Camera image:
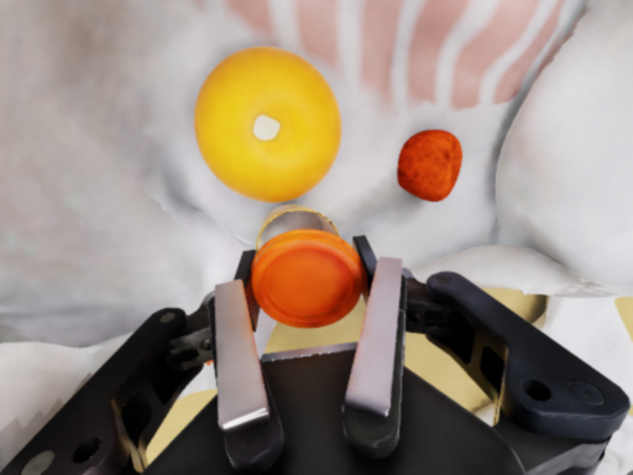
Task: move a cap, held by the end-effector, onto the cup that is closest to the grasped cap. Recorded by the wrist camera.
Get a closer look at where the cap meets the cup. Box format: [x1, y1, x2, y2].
[220, 160, 400, 340]
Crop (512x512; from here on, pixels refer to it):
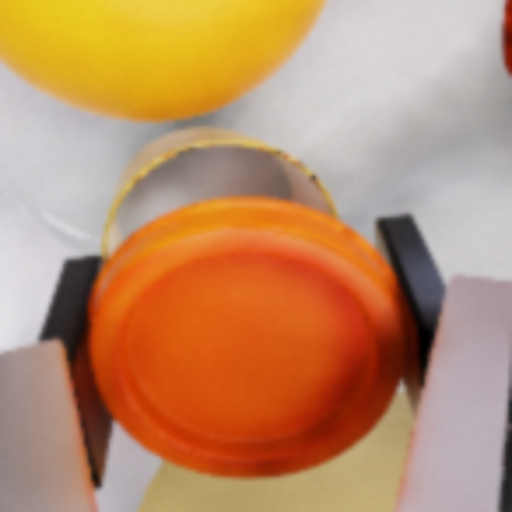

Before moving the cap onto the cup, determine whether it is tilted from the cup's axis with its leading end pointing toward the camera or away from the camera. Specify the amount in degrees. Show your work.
Leading end at (248, 334)
10 mm back along its center line: (248, 370)
If it were straight, that would be at (259, 365)
The difference has a component of 1.8 px away from the camera
At about 5.51 px/mm, that's 1.8 / 5.51 = 0.3 mm
Its rear end leans asin(0.3 / 10) = 2° that way, so its leading end points toward the camera
So: 2° toward

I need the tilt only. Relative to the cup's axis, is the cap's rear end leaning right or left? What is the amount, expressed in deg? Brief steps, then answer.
Leading end at (248, 334)
10 mm back along its center line: (248, 370)
If it were straight, that would be at (259, 365)
The difference has a component of 11.4 px left
At about 6.45 px/mm, that's 11.4 / 6.45 = 1.8 mm
Its rear end leans asin(1.8 / 10) = 10° that way, so its leading end points right
So: 10° left

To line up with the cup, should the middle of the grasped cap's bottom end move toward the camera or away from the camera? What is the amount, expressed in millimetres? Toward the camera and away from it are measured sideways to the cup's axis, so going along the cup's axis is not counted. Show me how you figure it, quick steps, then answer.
Leading end at (248, 334), cup at (226, 251)
Gap along the axis ≈ 24.2 mm
Pushed straight on, it lands at (228, 274)
Its miss has a component of 21.8 px away from the camera
Scale that way ≈ 4.75 px/mm
Offset = 21.8 / 4.75 = 4.6 mm
So: 4.6 mm toward

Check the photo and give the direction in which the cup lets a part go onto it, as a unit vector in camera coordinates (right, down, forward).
[-0.19, -0.35, 0.92]

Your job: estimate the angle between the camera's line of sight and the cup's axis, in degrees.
24

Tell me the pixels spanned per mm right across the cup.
5.3

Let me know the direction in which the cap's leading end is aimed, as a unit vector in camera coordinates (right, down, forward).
[-0.03, -0.44, 0.90]
